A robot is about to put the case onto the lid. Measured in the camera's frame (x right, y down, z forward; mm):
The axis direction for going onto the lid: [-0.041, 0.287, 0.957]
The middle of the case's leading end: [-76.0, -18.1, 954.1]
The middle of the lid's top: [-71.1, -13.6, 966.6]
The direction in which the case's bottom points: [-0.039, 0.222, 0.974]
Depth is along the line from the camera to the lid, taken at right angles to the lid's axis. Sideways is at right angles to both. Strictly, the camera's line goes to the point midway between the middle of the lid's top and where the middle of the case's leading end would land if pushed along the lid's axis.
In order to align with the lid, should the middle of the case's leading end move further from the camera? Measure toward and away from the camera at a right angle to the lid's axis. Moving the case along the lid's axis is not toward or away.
No
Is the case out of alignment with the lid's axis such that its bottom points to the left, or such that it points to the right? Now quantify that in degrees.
1° right
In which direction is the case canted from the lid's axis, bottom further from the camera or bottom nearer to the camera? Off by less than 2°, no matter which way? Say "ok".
Further
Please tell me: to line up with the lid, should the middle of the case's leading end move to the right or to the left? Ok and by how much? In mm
5.3 mm right
